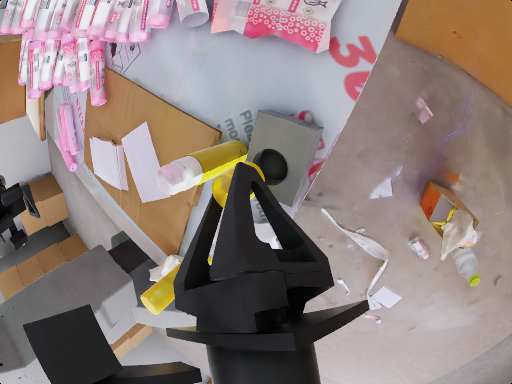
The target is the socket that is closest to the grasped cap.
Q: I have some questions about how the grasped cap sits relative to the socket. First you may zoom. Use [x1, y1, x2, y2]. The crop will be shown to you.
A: [200, 120, 310, 230]
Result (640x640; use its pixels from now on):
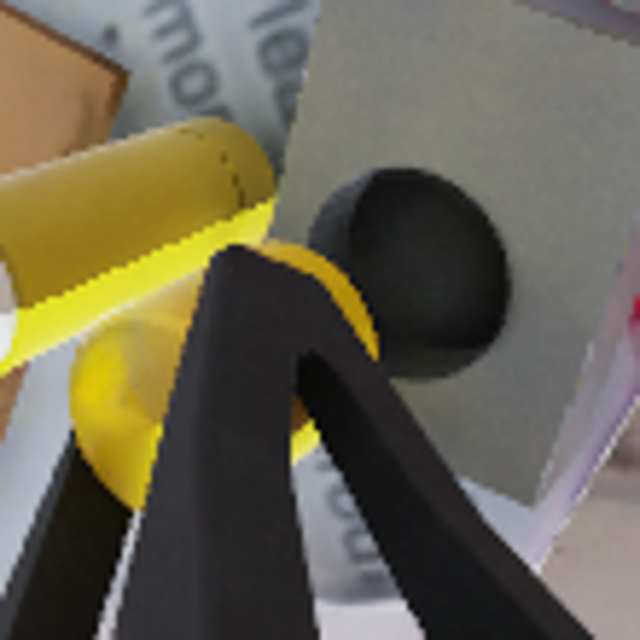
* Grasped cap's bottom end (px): (284, 339)
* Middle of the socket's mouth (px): (404, 276)
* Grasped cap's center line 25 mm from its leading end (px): (175, 411)
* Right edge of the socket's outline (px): (510, 291)
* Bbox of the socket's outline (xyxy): [306, 166, 510, 381]
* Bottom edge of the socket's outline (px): (402, 380)
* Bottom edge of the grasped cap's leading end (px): (286, 432)
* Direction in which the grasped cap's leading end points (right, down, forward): [0.45, -0.37, 0.81]
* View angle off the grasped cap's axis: 35.2°
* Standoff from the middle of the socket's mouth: 25 mm
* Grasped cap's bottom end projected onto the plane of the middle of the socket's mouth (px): (366, 287)
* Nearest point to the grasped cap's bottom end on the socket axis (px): (325, 327)
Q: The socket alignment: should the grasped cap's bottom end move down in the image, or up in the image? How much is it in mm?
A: Up, 3 mm
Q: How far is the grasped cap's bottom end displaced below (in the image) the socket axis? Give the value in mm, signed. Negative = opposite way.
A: 3
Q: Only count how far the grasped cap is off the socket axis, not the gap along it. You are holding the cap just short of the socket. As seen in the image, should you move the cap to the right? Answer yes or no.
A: Yes
